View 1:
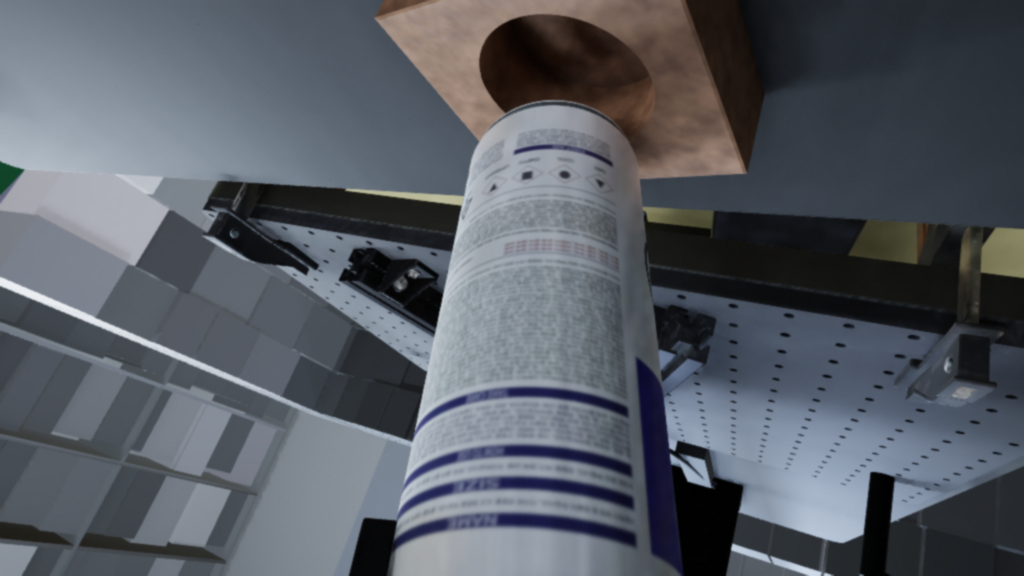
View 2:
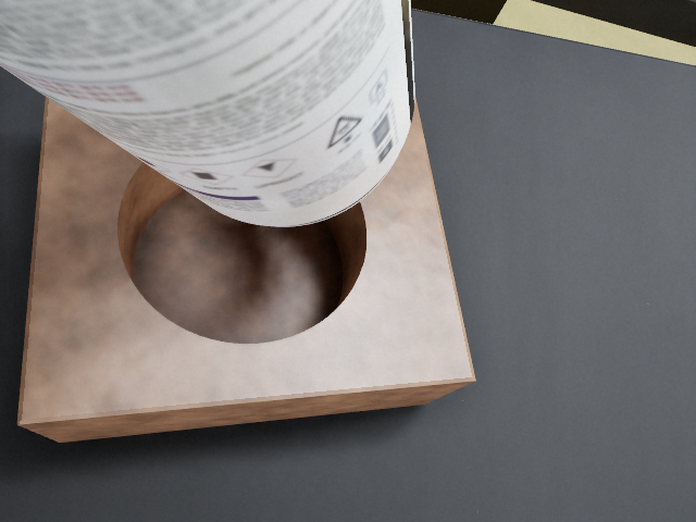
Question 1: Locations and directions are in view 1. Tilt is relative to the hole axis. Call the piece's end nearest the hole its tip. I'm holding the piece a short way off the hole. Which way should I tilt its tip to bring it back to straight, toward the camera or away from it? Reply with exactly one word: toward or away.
toward
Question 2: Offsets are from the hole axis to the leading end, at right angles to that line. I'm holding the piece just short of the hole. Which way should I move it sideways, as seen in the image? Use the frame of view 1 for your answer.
Left.
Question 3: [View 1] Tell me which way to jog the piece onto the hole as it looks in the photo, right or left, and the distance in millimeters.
Left, 6.4 millimeters
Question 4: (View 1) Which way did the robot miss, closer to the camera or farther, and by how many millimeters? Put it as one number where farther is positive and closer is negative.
+23.4 mm
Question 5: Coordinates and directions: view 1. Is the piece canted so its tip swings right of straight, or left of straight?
Left
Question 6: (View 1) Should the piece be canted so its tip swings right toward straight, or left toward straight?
Right
